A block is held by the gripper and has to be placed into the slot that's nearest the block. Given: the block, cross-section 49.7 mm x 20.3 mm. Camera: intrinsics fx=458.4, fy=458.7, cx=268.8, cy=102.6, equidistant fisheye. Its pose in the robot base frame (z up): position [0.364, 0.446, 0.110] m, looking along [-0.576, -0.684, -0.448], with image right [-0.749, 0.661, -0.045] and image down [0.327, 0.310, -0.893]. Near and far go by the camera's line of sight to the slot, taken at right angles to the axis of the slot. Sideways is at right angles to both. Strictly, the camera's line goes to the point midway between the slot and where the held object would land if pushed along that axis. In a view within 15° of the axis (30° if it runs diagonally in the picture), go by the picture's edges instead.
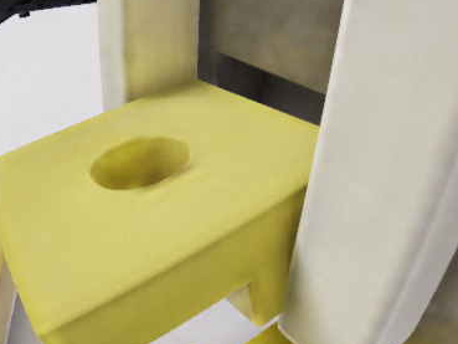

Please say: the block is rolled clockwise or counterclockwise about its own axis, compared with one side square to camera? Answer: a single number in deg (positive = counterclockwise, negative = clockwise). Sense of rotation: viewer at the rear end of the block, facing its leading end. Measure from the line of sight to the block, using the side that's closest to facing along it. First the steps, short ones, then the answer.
Across its leading end, its midline runs from (262, 103) to (275, 193)
Square to the camera, that would run from (244, 104) to (293, 196)
So it's rolled about 36° clockwise
Final answer: -36
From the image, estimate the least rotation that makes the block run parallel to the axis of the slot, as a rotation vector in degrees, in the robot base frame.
[0, -2, 1]
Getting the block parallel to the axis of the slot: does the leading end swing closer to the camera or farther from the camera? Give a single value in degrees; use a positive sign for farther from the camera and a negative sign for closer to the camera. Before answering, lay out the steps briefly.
If it were straight, the block would be seen about 57° from end-on
It's seen about 59° from end-on
Its rear end leans 59 - 57 = 2° farther from the camera, so its leading end points closer to the camera
Final answer: 2
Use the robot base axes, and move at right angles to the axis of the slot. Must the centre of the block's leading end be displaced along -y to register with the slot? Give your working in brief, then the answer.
Move down in the image ≈ -0.8 mm, along [0.00, 0.64, -0.77]
Move farther from the camera ≈ -4.2 mm, along [0.00, -0.77, -0.64]
y: -0.8 × 0.64 + -4.2 × -0.77 = 2.7 mm
Final answer: No
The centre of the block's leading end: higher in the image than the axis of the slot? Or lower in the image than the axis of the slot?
Lower
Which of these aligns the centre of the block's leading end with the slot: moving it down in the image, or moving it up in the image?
Up
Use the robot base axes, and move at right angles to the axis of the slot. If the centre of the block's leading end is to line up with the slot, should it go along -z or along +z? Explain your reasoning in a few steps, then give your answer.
Move down in the image ≈ -0.8 mm, along [0.00, 0.64, -0.77]
Move farther from the camera ≈ -4.2 mm, along [0.00, -0.77, -0.64]
z: -0.8 × -0.77 + -4.2 × -0.64 = 3.3 mm
Final answer: +z
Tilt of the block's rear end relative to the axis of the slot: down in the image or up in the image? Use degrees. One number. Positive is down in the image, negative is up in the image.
1
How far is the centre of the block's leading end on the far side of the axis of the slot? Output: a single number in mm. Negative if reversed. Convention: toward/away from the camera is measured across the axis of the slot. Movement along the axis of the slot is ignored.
4.2
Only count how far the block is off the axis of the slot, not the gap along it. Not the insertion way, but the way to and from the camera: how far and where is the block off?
4.2 mm too far from the camera
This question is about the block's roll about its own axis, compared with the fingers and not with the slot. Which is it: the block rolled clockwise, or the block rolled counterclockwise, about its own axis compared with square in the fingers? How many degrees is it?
Counterclockwise, 11°
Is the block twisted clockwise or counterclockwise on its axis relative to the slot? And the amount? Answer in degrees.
Counterclockwise, 5°
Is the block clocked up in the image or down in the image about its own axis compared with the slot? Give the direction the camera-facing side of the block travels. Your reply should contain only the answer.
Up
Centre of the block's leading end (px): (269, 150)
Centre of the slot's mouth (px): (295, 132)
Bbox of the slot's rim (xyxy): [214, 50, 412, 236]
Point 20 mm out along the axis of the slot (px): (210, 175)
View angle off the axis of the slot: 53°
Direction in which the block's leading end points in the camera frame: [0.76, -0.35, 0.56]
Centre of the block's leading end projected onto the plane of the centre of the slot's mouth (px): (285, 142)
